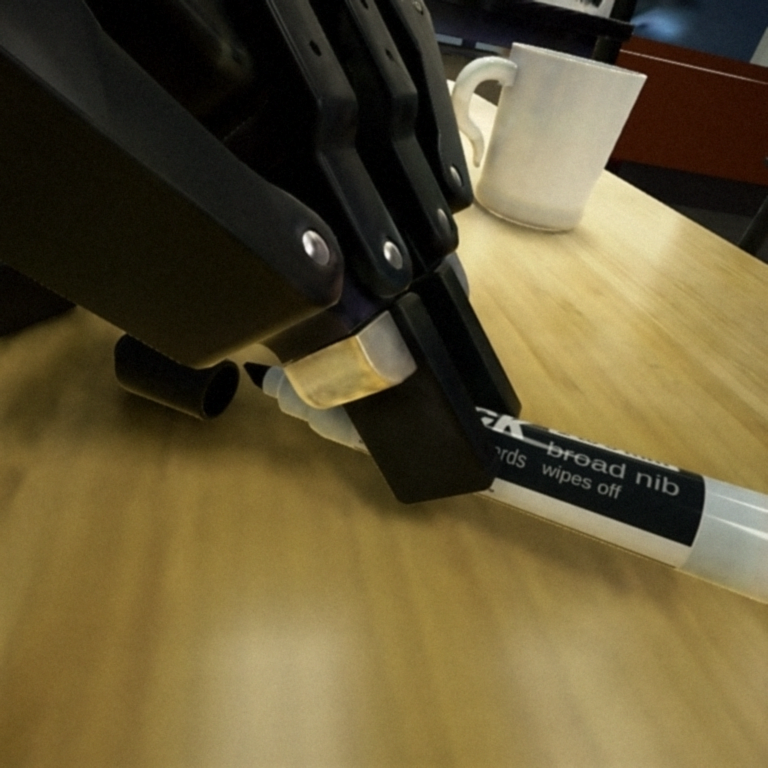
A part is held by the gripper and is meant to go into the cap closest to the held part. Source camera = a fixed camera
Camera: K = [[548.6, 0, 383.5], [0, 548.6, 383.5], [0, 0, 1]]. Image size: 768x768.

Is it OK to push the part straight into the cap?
No. Tilt the part's tail end 4.8° toward the bottom of the picture and 3.9° to the far side, pivoting on its leading end. Shift the part 7.4 mm toward the bottom of the picture and 2.8 mm to the far side. Then guide it straight in.
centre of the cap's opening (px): (220, 391)
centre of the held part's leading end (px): (245, 368)
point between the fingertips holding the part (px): (466, 455)
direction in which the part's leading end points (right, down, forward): [-0.91, -0.29, 0.29]
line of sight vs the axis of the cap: 61.9°
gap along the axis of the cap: 4.6 mm
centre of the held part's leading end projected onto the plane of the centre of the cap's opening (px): (229, 361)
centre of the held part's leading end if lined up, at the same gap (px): (236, 399)
